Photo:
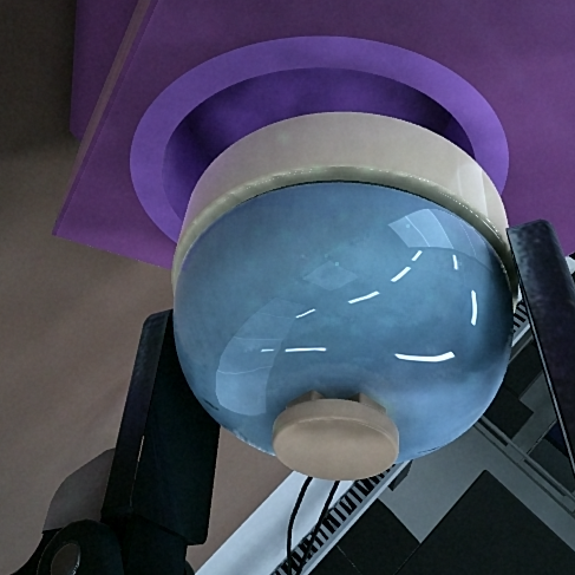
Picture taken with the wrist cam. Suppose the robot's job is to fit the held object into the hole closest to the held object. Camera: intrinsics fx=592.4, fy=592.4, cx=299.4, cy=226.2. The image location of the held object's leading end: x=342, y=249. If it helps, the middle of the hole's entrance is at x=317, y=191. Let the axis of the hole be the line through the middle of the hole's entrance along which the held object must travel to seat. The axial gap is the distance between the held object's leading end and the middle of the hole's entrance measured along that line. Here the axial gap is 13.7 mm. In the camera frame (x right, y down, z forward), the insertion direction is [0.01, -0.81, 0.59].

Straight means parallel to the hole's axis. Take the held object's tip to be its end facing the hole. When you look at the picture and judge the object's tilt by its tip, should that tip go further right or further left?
The tip should go further left.
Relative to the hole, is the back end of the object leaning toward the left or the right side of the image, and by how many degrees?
Toward the left side, 3 degrees
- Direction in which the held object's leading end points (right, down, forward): [0.08, -0.66, 0.75]
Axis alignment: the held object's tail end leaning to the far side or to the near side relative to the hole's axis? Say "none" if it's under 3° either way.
Near side
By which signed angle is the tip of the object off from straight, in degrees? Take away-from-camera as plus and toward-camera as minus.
+13°
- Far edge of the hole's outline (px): x=321, y=272
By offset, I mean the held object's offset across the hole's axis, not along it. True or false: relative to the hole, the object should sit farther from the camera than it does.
False
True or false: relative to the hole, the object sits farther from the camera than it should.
True
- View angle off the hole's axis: 51°
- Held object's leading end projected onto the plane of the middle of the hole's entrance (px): x=340, y=199
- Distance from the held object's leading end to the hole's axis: 5.8 mm
